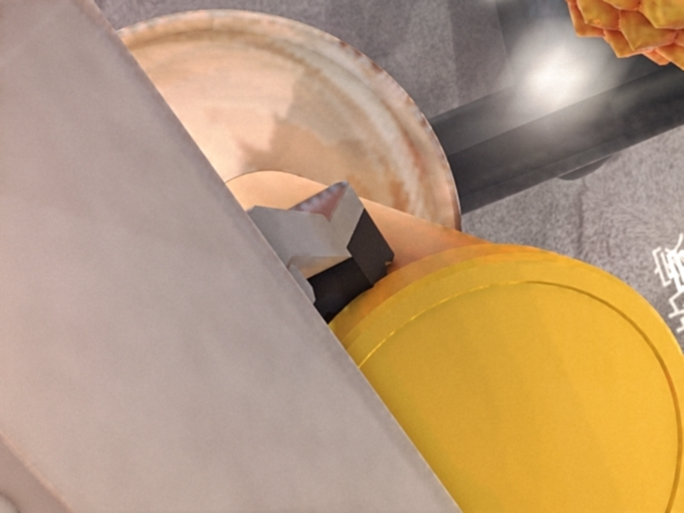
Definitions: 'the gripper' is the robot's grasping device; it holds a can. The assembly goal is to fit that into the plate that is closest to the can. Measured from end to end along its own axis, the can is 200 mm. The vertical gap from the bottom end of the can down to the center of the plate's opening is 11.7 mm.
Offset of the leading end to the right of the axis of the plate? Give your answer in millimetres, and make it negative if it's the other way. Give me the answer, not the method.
11.1
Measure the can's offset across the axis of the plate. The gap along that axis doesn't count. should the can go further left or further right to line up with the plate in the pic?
further left
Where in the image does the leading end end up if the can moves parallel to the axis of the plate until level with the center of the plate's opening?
(263, 251)
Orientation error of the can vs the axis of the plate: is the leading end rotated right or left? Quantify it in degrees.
left, 0.3°
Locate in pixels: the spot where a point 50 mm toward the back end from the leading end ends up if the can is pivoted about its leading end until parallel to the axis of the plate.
(294, 281)
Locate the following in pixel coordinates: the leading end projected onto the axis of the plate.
(240, 265)
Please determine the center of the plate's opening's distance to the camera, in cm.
31.8 cm
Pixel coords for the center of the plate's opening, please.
(236, 260)
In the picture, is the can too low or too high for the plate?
It's too high in the picture.
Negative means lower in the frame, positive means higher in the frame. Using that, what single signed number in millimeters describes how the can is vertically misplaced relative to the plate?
+3.4 mm
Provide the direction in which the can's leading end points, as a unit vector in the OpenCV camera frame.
[-0.27, -0.17, 0.95]
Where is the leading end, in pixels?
(268, 255)
